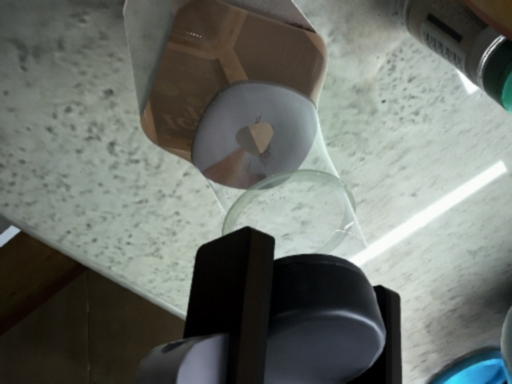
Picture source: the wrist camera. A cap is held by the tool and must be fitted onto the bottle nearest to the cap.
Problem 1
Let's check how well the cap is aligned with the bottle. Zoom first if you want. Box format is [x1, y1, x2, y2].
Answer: [150, 74, 460, 384]
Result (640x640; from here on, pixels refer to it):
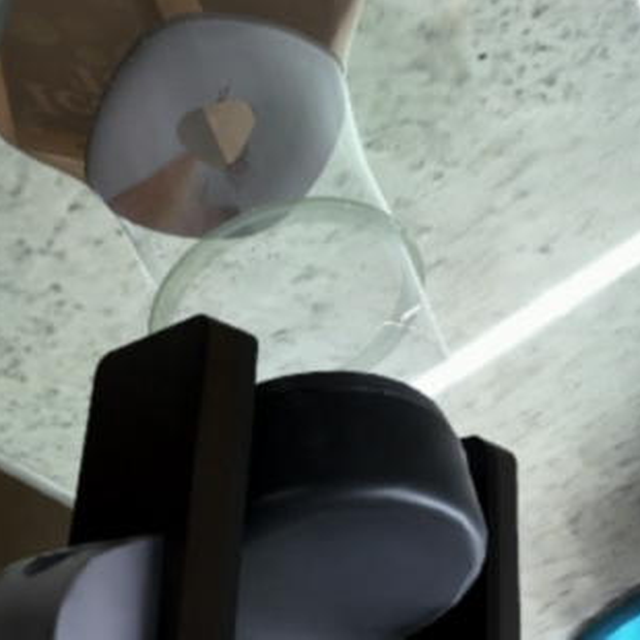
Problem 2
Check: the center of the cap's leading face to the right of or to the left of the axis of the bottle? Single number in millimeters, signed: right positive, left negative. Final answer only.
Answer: -7.7
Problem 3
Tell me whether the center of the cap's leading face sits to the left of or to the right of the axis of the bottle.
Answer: left
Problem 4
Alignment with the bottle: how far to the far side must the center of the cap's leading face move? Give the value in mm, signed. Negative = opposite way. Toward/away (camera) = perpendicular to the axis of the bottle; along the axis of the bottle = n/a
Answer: -2.8
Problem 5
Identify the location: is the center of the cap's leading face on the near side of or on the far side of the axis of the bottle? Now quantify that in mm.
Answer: 2.8 mm to the far side
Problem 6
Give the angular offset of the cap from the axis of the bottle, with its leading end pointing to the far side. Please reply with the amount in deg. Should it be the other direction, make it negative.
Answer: -1
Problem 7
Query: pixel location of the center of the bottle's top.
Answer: (339, 414)
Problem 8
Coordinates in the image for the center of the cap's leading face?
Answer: (297, 474)
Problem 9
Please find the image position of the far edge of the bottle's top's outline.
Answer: (364, 480)
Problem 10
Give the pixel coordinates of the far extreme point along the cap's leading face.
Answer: (331, 550)
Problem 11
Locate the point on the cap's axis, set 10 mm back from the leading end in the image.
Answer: (315, 544)
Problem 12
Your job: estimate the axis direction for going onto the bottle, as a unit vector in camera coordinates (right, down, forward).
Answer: [-0.25, -0.63, 0.73]
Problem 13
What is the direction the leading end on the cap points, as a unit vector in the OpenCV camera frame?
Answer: [-0.16, -0.67, 0.72]
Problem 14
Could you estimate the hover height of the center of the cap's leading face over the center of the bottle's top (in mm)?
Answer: 3.9
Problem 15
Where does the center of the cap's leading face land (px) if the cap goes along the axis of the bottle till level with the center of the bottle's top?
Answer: (288, 449)
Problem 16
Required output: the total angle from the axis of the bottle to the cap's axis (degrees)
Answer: 6
